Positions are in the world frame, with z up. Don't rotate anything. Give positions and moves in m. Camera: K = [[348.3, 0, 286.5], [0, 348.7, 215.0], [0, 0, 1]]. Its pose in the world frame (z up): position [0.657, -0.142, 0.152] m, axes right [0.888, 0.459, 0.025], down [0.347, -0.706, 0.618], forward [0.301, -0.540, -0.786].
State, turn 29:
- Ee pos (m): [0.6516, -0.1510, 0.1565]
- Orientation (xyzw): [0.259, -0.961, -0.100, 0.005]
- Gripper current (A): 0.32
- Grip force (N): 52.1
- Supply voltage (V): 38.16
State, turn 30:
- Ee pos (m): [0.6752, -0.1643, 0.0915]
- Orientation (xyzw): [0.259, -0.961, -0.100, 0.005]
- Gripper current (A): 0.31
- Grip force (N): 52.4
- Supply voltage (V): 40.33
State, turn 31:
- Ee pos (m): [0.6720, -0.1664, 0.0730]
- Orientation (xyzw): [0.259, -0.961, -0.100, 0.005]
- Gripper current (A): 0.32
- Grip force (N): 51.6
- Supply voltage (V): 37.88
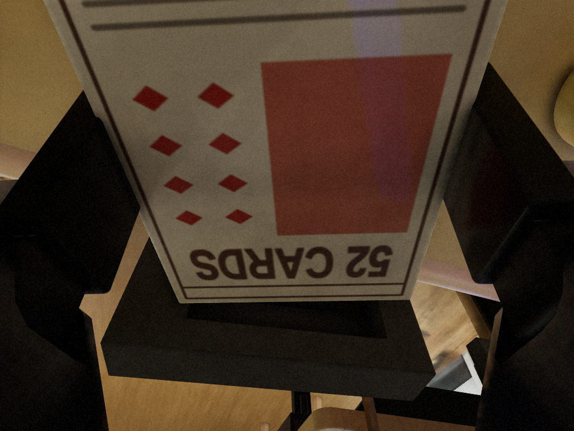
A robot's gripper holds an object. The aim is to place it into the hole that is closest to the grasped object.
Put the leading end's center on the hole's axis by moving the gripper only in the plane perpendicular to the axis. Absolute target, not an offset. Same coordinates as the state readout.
[0.6733, -0.1660, 0.0705]

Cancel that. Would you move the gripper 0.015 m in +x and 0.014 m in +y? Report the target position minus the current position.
[0.0150, 0.0140, 0.0000]

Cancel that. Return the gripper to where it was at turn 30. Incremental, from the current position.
[0.0032, 0.0021, 0.0185]

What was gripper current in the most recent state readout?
0.32 A
